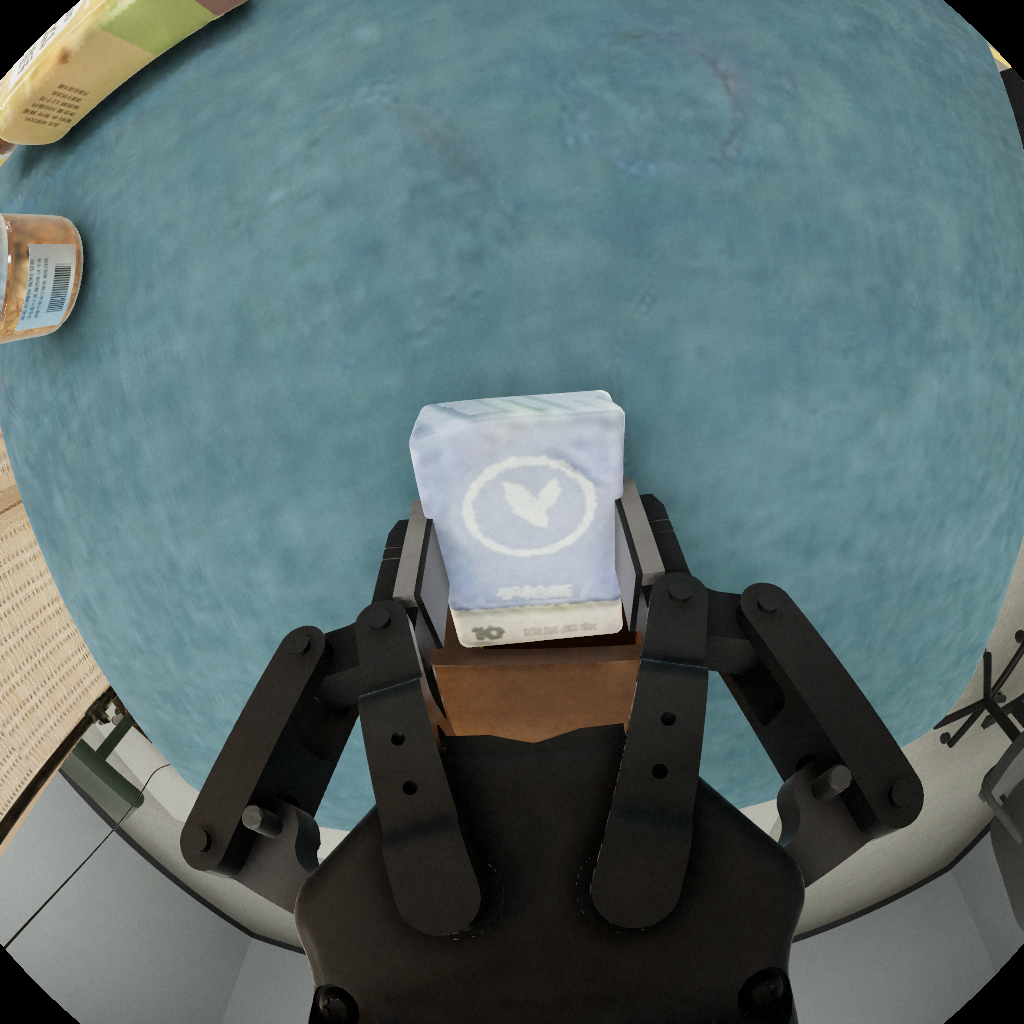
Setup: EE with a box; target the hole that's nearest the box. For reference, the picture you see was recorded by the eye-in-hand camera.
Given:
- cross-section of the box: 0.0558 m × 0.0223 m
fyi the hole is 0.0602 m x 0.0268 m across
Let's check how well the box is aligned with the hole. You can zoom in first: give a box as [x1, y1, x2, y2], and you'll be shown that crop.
[270, 260, 710, 700]
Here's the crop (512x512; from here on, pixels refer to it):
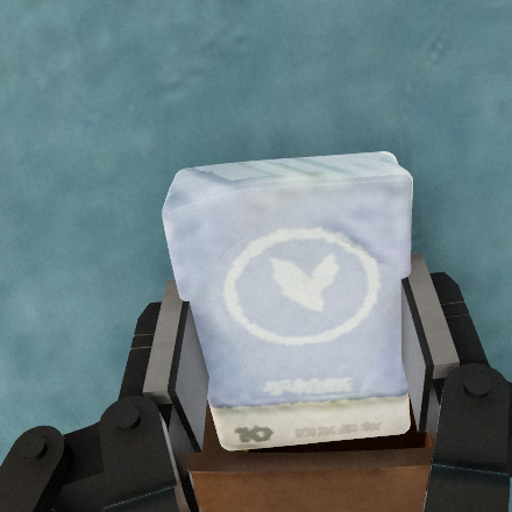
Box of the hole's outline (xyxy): [240, 395, 440, 452]
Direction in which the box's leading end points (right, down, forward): [0.12, 0.85, 0.51]

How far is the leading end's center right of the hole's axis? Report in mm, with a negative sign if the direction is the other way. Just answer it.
-7.6

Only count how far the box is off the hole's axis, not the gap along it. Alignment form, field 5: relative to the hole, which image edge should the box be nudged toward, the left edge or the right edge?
Right edge

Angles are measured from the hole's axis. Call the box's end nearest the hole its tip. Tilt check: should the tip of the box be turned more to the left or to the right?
left

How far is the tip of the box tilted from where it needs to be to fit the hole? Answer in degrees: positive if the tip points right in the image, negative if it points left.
+2.6°

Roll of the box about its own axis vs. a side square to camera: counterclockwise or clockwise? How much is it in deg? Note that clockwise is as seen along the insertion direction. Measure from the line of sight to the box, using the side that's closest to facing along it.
Clockwise, 2.3°
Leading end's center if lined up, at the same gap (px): (337, 413)

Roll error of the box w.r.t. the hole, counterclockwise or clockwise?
Counterclockwise

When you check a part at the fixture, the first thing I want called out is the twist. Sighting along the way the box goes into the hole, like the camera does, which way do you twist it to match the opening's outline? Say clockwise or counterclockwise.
clockwise

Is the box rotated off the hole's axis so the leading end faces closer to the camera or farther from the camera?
Farther

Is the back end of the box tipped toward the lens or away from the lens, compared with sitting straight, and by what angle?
Toward the lens, 9.0°
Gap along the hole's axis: 3.9 mm
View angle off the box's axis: 45.2°
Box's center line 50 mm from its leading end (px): (294, 270)
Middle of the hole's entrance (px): (337, 423)

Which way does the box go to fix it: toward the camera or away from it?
Away from the camera, 3.4 mm.
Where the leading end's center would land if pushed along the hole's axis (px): (312, 431)
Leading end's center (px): (311, 421)
